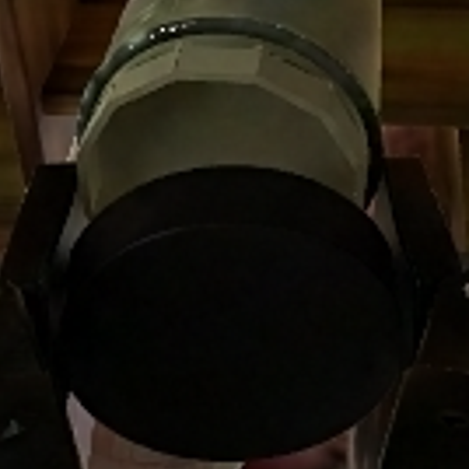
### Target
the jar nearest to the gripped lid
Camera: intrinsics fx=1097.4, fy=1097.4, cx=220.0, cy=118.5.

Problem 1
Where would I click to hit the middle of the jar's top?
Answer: (219,193)

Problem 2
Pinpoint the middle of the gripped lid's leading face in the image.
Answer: (230,294)

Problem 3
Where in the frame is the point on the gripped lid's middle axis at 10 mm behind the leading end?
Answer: (231,345)

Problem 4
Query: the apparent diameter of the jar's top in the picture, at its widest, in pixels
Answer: 289

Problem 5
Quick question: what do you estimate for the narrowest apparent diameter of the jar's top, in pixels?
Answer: 222

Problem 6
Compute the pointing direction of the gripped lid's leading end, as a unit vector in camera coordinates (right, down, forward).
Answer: [-0.01, -0.59, 0.81]

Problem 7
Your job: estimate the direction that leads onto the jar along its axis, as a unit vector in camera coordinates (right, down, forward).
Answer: [0.13, -0.57, 0.81]

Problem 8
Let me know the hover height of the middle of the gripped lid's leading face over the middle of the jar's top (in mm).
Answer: 7.8

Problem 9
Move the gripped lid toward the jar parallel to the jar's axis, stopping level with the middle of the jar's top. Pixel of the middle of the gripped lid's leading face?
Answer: (236,259)

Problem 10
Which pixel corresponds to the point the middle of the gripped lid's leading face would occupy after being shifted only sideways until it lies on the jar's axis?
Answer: (212,227)

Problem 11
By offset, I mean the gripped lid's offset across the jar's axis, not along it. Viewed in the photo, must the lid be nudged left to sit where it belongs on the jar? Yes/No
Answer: Yes

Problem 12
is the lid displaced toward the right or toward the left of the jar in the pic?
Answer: toward the right

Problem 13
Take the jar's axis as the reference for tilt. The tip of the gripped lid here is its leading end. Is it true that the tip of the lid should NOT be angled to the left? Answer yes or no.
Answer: yes

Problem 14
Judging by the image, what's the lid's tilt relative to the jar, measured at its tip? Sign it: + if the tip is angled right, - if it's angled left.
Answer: -8°

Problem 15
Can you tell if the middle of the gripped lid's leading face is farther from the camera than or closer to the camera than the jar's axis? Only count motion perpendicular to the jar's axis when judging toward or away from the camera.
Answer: farther

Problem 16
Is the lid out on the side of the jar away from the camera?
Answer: Yes
